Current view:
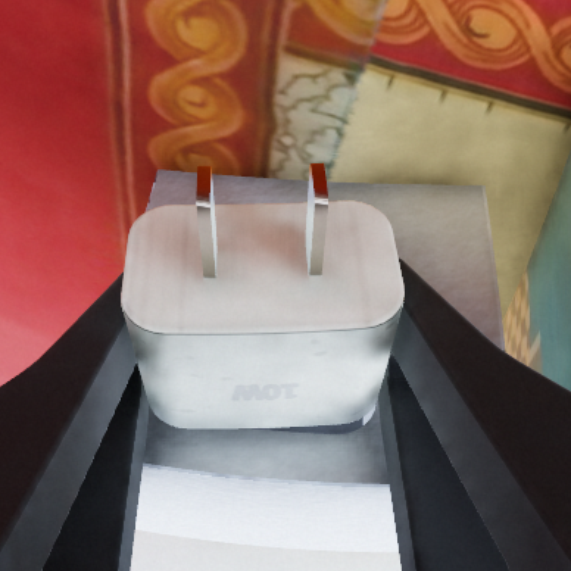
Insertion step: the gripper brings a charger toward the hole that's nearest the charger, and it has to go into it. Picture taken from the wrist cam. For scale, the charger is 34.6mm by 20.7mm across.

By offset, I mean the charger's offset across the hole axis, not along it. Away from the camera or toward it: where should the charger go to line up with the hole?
Away from it

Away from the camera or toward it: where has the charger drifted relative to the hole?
Toward it

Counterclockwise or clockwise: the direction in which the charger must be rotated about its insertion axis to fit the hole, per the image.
clockwise

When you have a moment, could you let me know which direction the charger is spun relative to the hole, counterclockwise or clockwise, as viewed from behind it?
Counterclockwise
